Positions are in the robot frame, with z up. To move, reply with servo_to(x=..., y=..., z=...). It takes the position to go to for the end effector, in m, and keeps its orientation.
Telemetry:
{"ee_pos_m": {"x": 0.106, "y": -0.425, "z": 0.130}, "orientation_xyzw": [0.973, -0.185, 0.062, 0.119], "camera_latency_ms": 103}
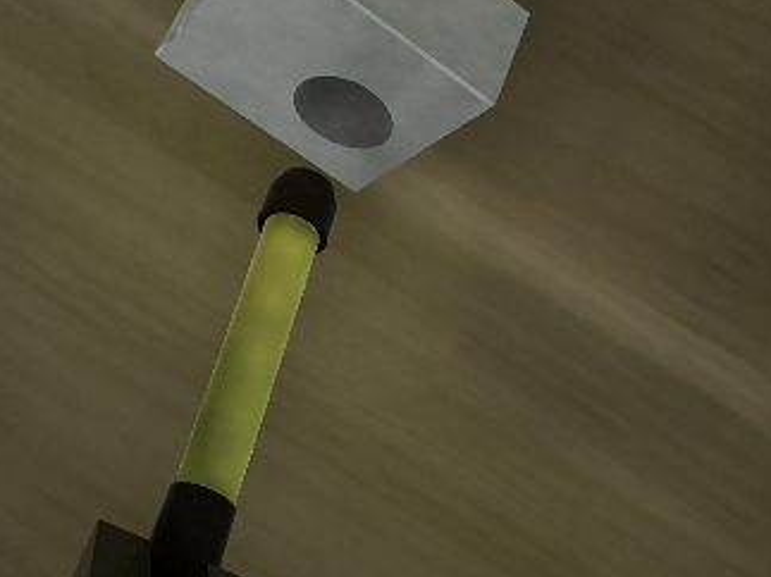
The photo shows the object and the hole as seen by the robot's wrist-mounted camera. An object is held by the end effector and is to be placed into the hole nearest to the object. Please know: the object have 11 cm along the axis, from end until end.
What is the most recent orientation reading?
[0.973, -0.185, 0.062, 0.119]

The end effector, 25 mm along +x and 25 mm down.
servo_to(x=0.131, y=-0.425, z=0.105)
